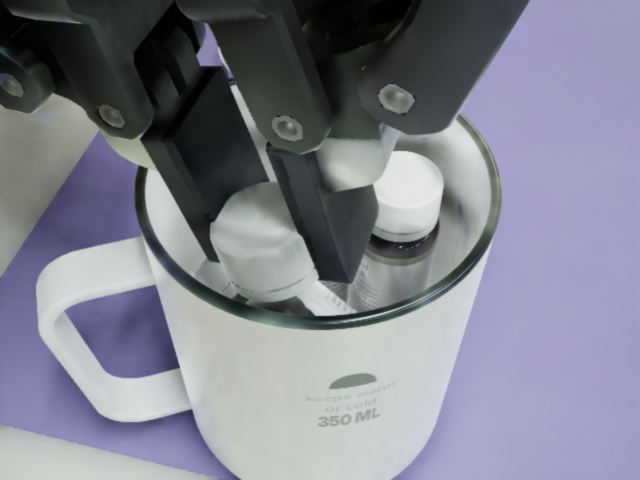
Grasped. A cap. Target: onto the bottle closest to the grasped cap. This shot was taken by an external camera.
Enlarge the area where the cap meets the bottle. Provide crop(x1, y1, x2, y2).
crop(180, 180, 390, 390)
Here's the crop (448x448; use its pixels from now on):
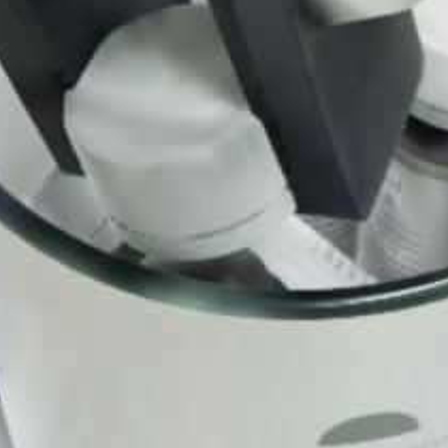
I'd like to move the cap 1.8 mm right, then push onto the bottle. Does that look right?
Not yet. That move goes the wrong way. Swing the cap's top 13 degrees right and 5 degrees closer to the camera, pivoting on its lower end. Move the cap 1.8 mm left. Then guide it straight on.
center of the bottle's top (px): [200, 294]
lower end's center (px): [209, 174]
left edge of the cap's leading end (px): [103, 198]
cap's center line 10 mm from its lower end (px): [181, 104]
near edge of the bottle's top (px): [204, 358]
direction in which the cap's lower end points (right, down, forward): [0.22, 0.67, 0.71]
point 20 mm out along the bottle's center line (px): [192, 180]
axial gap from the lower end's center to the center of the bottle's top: 21.3 mm
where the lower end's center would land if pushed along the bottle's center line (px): [216, 296]
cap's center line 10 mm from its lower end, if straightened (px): [206, 107]
